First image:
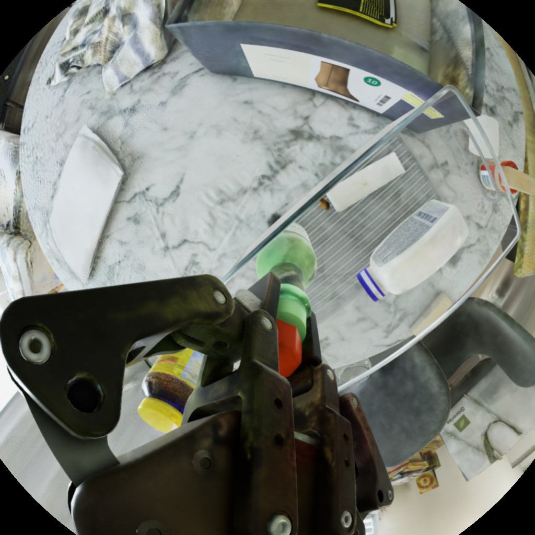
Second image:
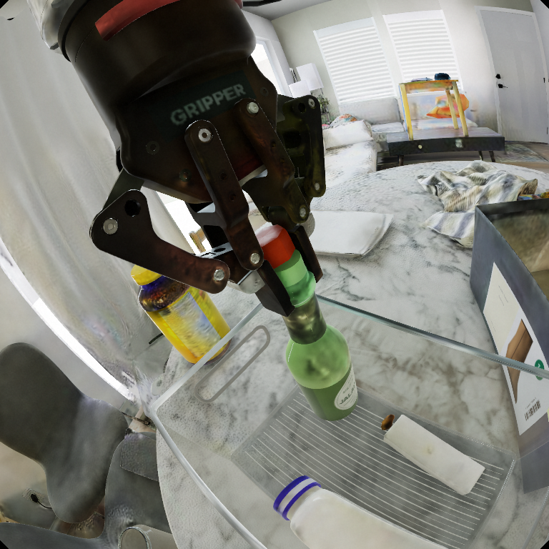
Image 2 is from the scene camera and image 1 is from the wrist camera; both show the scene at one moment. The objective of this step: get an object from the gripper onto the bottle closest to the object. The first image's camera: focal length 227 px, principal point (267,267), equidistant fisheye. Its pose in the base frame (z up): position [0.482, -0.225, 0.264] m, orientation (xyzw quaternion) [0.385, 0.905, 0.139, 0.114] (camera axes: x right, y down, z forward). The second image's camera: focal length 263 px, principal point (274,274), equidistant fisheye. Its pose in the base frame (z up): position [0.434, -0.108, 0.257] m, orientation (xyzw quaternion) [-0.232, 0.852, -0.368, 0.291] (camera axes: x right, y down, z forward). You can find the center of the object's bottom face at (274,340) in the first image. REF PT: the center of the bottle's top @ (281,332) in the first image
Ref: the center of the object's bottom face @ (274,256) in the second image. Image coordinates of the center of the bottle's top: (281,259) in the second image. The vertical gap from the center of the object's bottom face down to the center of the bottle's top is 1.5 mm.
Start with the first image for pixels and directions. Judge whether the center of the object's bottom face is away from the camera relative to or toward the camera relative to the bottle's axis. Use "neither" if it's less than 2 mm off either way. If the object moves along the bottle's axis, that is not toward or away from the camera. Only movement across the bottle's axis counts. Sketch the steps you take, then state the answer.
The first image: leading end at (274,340), bottle at (281,332)
The second image: leading end at (274,256), bottle at (281,259)
Let g be the gap along the axis, d the offset away from the first image's camera, and s the offset to the right in the first image
s ≈ -2.8 mm
In the first image it looks 3.5 mm out along the axis: 0.59 g + 0.8 d + 0.02 s = 3.5
In the second image it looks 3.0 mm out along the axis: 0.85 g + 0.1 d - 0.51 s = 3.0
Solving: g = 1.5 mm, d = 3.4 mm
Answer: Away
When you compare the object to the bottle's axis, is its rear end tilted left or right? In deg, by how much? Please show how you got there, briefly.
Leading end at (274,340)
10 mm back along its center line: (272,356)
If it were straight, that would be at (272,355)
The difference has a component of 0.2 px left
At about 2.47 px/mm, that's 0.2 / 2.47 = 0.1 mm
Its rear end leans asin(0.1 / 10) = 1° that way, so its leading end points right
Answer: 1° left
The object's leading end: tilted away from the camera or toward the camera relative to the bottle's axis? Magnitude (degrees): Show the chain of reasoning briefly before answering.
If it were straight, the object would be seen about 39° from end-on
It's seen about 44° from end-on
Its rear end leans 44 - 39 = 5° away from the camera, so its leading end points toward the camera
Answer: 5° toward
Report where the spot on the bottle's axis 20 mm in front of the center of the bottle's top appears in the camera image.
(278,364)
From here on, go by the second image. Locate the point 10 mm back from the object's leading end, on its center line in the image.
(266,241)
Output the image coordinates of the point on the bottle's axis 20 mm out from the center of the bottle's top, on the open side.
(268,228)
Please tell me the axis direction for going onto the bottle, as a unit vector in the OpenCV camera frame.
[0.33, 0.76, 0.56]
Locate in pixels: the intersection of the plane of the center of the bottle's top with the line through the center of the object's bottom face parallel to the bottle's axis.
(275,258)
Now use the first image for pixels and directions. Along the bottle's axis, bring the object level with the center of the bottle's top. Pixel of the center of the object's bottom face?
(274,338)
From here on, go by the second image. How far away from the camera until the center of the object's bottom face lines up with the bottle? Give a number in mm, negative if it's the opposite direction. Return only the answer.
-3.4
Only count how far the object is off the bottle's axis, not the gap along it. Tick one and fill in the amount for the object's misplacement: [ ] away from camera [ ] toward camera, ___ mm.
Away from camera, 3.4 mm
